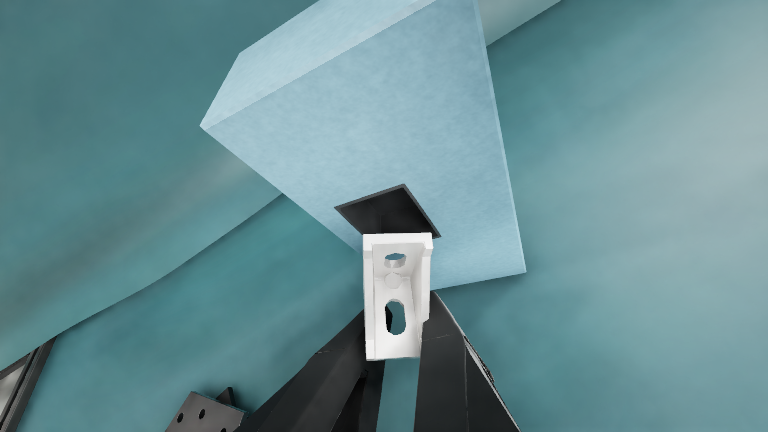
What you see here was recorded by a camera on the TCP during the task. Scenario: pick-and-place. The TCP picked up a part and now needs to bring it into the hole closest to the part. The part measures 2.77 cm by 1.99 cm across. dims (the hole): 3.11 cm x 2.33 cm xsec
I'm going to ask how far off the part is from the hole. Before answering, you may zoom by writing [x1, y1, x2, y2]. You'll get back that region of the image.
[250, 140, 490, 380]
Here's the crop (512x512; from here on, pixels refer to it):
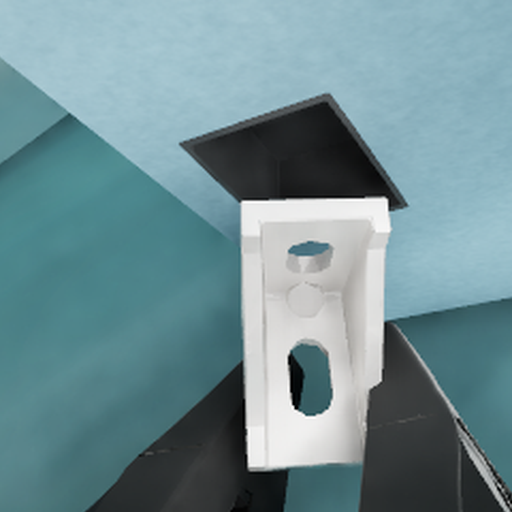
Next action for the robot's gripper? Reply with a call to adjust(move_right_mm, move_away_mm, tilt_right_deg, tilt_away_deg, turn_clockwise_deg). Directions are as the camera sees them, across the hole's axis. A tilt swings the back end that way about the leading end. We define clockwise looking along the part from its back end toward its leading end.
adjust(-0.3, 0.5, -2, -2, -28)
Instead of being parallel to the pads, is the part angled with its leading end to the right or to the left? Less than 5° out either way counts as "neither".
neither
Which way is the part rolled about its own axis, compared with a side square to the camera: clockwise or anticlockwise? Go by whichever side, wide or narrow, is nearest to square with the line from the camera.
clockwise
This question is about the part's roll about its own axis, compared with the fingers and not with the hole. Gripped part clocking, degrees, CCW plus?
-29.2°
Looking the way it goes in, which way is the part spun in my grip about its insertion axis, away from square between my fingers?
Clockwise
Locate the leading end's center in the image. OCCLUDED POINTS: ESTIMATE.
[306, 245]
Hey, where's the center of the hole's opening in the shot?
[301, 178]
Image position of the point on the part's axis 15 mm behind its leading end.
[314, 348]
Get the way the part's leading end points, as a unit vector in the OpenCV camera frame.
[-0.05, -0.84, 0.55]
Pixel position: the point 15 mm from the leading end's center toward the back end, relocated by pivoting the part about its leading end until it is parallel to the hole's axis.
[311, 347]
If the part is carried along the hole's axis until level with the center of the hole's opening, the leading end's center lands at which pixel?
[303, 176]
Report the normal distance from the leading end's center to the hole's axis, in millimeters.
0.6 mm
